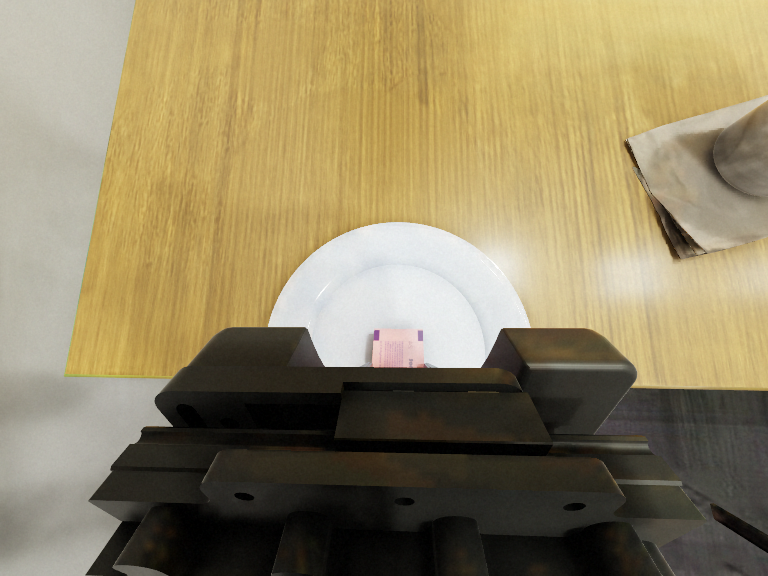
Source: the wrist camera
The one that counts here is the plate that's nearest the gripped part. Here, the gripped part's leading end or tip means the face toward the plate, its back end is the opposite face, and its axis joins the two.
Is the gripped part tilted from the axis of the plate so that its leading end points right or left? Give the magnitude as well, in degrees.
Hard to tell from this view: somewhere between 20.0° left and 8.0° right. A closer look or another angle would help.

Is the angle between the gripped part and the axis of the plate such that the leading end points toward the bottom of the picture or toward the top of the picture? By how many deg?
Can't tell exactly from this view: probably between 5.0° down and 33.0° down. A closer look or another angle would help.

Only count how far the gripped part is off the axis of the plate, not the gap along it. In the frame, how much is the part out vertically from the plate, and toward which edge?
15.4 mm, toward the bottom edge

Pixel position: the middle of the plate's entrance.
[396, 350]

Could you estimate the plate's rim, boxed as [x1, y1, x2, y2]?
[276, 233, 520, 485]

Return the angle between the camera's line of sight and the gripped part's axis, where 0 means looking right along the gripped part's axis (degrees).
2.6°

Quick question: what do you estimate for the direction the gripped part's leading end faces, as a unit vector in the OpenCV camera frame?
[0.04, 0.29, 0.96]

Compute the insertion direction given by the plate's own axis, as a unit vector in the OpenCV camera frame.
[0.04, 0.15, 0.99]

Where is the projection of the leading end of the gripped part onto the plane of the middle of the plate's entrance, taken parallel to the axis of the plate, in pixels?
[398, 373]

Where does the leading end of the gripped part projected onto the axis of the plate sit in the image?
[397, 352]
